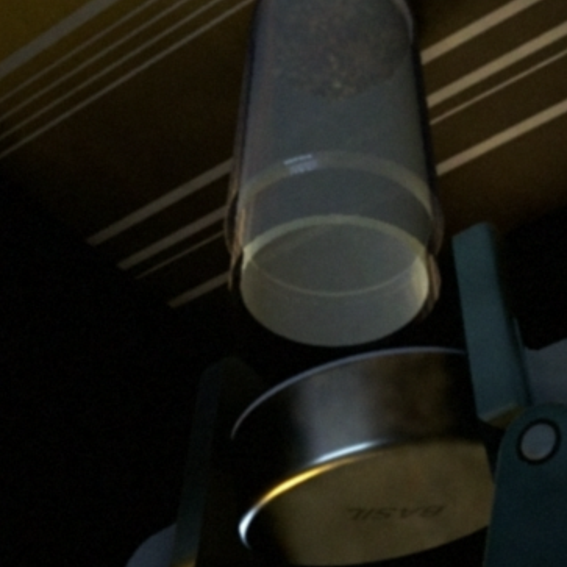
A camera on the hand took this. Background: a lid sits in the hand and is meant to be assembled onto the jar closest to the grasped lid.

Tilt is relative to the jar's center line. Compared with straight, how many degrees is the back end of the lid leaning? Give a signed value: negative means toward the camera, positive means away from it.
+8°

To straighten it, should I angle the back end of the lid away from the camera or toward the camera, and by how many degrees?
Toward the camera, 8 degrees

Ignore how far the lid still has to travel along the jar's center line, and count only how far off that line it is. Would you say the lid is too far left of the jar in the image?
No

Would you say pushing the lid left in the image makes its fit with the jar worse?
No

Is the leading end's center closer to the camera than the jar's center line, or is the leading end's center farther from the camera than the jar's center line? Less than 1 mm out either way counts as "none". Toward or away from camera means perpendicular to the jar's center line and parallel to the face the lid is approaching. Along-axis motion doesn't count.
Closer
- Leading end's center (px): (374, 420)
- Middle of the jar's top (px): (334, 240)
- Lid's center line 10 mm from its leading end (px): (387, 485)
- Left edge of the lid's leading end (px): (230, 446)
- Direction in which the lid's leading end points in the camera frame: [-0.18, -0.70, 0.69]
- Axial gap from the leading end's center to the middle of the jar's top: 0.0436 m
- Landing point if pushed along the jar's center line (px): (365, 215)
